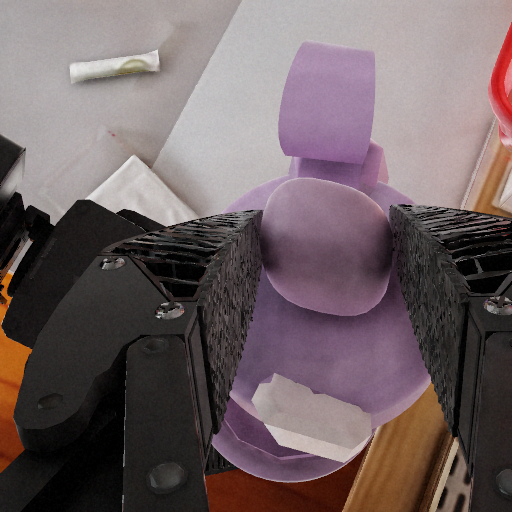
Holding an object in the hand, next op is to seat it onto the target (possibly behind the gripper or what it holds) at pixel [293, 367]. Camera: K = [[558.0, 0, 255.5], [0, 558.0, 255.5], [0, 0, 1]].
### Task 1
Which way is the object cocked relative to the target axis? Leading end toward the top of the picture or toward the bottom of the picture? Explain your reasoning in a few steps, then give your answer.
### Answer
Leading end at (321, 312)
50 mm back along its center line: (315, 238)
If it were straight, that would be at (345, 270)
The difference has a component of 33.2 px toward the top of the picture
At about 3.84 px/mm, that's 33.2 / 3.84 = 8.6 mm
Its upper end leans asin(8.6 / 50) = 10° that way, so its leading end points toward the bottom of the picture
=> down
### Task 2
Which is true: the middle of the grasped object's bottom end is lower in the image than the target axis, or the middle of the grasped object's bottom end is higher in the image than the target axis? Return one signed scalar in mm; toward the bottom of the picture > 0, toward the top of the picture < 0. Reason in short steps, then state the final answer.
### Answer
Leading end at (321, 312), target at (293, 367)
Gap along the axis ≈ 45.6 mm
Pushed straight on, it lands at (308, 335)
Its miss has a component of 32.4 px toward the top of the picture
Scale that way ≈ 2.48 px/mm
Offset = 32.4 / 2.48 = 13.1 mm
=> -13.1
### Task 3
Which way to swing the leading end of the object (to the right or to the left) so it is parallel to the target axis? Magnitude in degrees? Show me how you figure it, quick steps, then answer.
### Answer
Leading end at (321, 312)
50 mm back along its center line: (315, 238)
If it were straight, that would be at (345, 270)
The difference has a component of 27.6 px to the left
At about 4.02 px/mm, that's 27.6 / 4.02 = 6.9 mm
Its upper end leans asin(6.9 / 50) = 8° that way, so its leading end points to the right
=> 8 degrees left
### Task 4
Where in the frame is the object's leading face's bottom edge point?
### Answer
(325, 438)
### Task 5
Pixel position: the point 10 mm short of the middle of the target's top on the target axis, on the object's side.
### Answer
(295, 364)
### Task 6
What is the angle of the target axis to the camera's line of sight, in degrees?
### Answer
7
